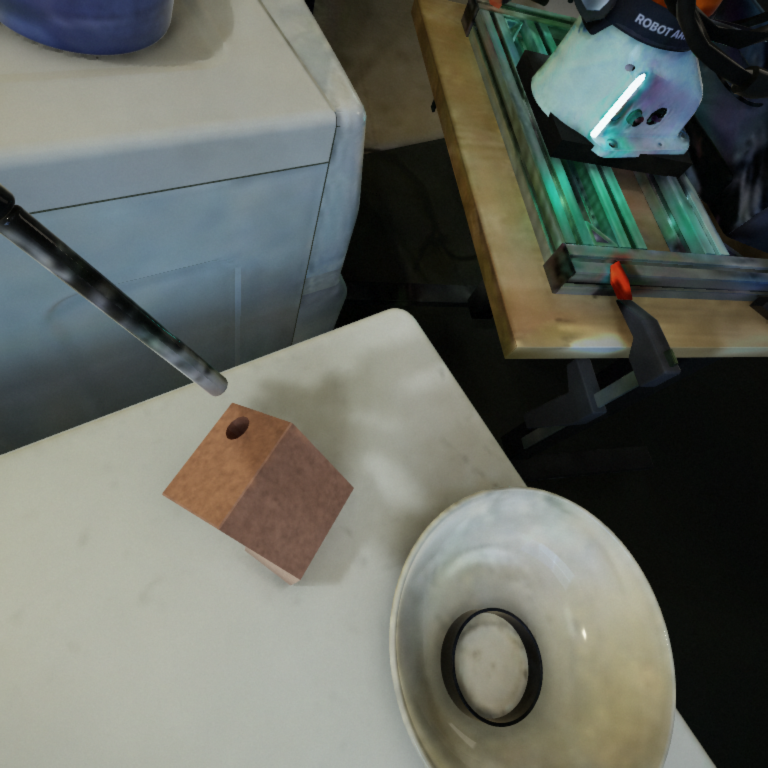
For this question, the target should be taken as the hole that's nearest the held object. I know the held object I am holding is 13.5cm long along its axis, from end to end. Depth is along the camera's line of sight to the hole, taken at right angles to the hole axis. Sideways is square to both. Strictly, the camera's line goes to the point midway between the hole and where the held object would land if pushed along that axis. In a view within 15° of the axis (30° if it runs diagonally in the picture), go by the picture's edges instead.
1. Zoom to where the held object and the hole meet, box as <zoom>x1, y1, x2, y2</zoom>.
<zoom>140, 320, 280, 460</zoom>
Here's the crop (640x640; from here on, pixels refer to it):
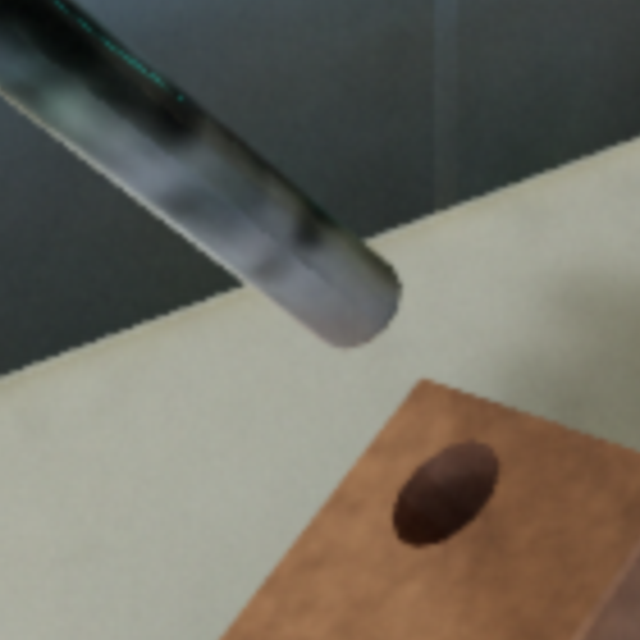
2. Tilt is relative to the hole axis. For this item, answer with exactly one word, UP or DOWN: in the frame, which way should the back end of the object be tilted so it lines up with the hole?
UP
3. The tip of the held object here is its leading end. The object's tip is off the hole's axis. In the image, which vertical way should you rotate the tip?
Down
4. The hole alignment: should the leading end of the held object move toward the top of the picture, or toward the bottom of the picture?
Down
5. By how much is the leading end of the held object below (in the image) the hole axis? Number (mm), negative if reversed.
-7
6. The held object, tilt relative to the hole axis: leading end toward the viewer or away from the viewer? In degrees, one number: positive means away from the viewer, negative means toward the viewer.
3.0
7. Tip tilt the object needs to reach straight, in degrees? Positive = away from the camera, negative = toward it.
-3.0°
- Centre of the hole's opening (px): (445,493)
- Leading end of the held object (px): (368,313)
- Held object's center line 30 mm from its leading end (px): (101,100)
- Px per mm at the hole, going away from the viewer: 7.0
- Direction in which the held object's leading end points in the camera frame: [0.39, 0.53, 0.75]
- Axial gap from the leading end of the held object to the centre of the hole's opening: 18 mm
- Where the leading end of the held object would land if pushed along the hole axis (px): (492,431)
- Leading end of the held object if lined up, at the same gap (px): (316,377)
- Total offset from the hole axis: 7 mm
